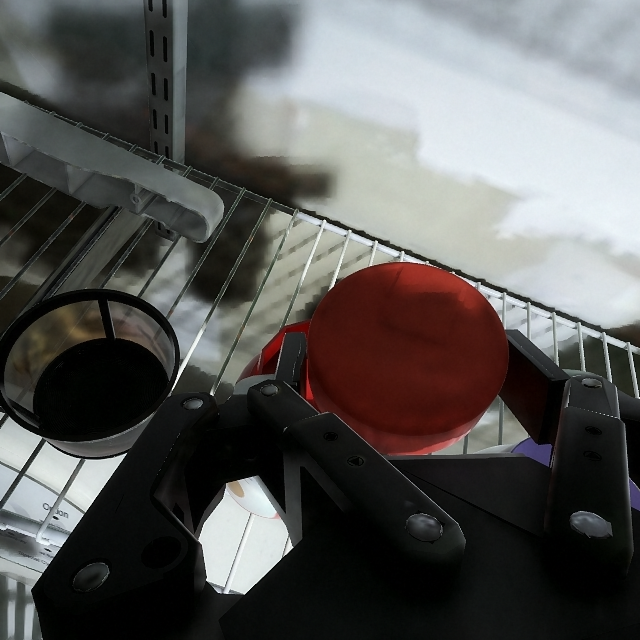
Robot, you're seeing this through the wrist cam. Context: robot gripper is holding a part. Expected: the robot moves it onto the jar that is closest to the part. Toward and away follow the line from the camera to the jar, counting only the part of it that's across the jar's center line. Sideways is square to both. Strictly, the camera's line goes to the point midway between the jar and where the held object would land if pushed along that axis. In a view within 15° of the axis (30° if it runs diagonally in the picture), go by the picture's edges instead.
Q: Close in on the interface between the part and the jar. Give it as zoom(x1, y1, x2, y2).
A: zoom(190, 220, 530, 560)
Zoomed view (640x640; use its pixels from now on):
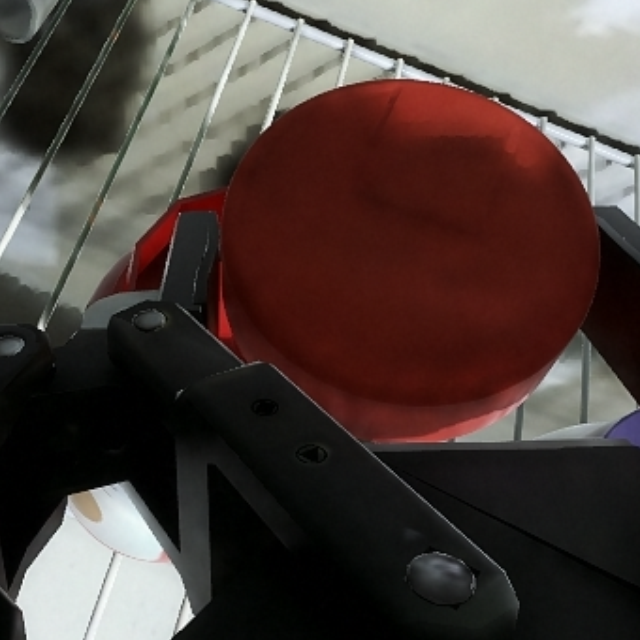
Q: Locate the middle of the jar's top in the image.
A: x=261, y=297
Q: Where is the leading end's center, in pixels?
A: x=391, y=278
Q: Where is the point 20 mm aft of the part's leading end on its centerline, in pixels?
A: x=405, y=226
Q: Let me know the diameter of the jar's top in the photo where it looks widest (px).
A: 269 px
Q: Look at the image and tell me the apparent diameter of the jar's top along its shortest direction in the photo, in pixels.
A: 232 px
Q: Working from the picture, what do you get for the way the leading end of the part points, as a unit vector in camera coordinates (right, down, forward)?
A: [0.03, 0.52, 0.85]
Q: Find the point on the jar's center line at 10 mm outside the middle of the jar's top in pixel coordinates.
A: x=274, y=276
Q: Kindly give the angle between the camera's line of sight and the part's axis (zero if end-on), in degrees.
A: 27 deg
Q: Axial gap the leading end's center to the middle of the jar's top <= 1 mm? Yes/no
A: no
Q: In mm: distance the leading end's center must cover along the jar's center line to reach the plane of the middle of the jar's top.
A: 27.0 mm
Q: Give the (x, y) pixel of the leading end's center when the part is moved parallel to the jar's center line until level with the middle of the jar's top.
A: x=342, y=334
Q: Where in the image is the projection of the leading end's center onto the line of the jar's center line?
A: x=299, y=236
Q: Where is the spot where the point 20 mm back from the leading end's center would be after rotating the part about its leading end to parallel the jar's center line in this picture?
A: x=437, y=226
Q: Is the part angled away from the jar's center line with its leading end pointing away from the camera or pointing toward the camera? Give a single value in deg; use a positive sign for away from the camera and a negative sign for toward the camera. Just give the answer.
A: 11
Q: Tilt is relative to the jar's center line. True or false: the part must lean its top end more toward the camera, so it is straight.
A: False
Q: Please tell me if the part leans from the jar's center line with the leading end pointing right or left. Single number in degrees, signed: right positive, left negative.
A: 12
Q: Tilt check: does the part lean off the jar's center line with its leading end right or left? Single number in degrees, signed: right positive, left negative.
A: 12
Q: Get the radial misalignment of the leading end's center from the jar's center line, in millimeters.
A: 19.2 mm
